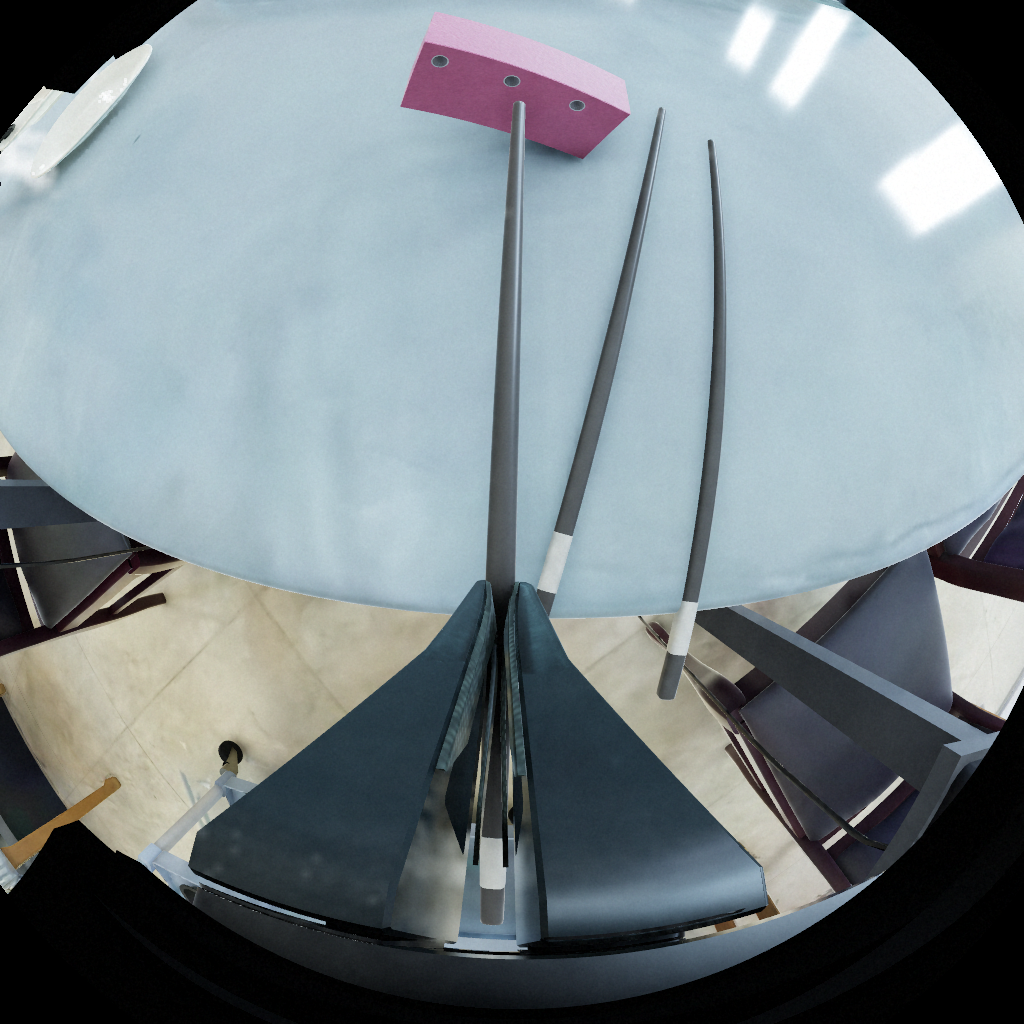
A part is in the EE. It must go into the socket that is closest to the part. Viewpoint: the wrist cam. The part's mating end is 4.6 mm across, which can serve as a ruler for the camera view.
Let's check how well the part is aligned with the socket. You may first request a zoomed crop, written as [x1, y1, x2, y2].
[450, 70, 560, 180]
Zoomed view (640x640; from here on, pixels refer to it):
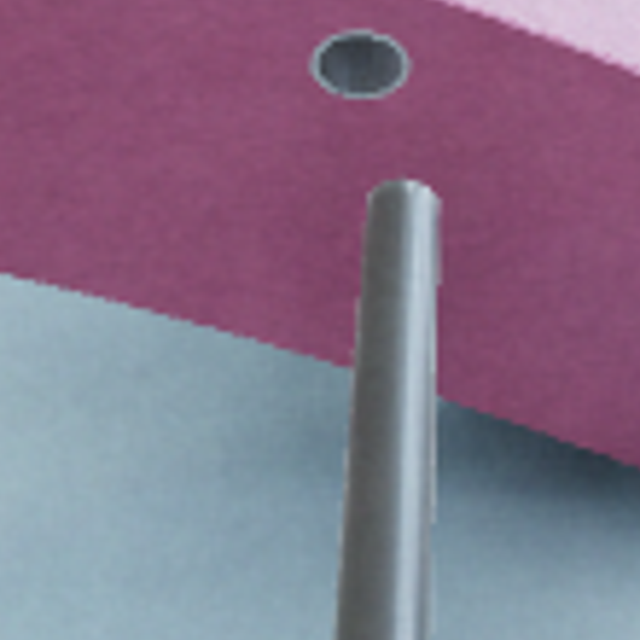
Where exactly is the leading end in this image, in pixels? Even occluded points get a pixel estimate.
(402, 196)
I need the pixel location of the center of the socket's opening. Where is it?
(360, 65)
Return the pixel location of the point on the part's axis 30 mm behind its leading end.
(389, 475)
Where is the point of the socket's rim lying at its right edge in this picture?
(403, 67)
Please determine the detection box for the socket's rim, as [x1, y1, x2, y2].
[318, 36, 402, 94]
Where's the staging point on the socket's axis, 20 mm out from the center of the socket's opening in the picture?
(349, 230)
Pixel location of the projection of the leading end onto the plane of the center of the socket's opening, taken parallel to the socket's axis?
(409, 38)
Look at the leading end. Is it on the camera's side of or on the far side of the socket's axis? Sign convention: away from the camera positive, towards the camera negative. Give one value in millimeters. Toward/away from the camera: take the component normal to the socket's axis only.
-3
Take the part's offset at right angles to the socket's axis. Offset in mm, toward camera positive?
3 mm
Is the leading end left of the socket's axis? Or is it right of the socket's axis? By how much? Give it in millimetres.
Right, 3 mm
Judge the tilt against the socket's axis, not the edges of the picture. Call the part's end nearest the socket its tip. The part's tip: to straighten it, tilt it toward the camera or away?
Toward, by 4.2°.
